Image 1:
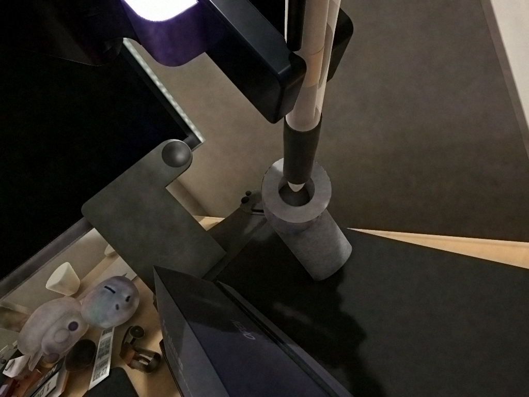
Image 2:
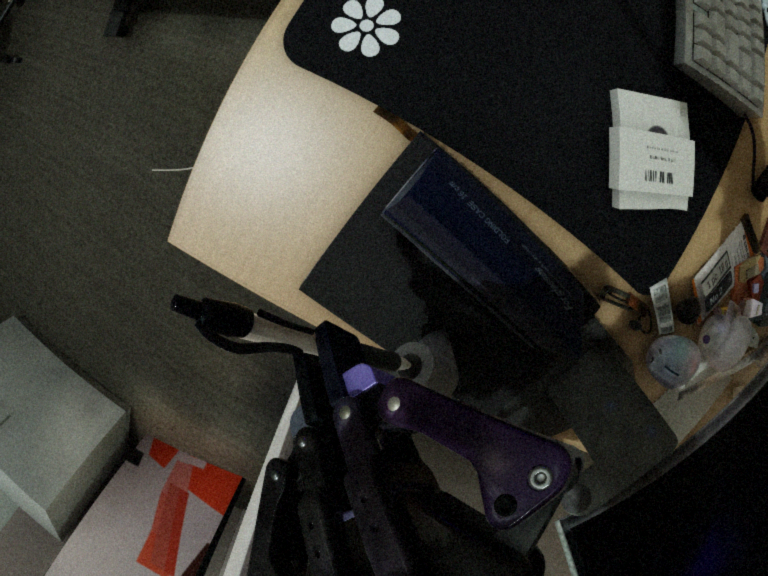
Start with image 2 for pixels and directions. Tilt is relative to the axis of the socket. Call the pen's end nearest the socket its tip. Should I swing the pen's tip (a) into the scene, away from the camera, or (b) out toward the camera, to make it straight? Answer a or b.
b
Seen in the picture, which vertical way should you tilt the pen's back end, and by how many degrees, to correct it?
Up, 5.8°
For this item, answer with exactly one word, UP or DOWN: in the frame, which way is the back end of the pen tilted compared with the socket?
DOWN
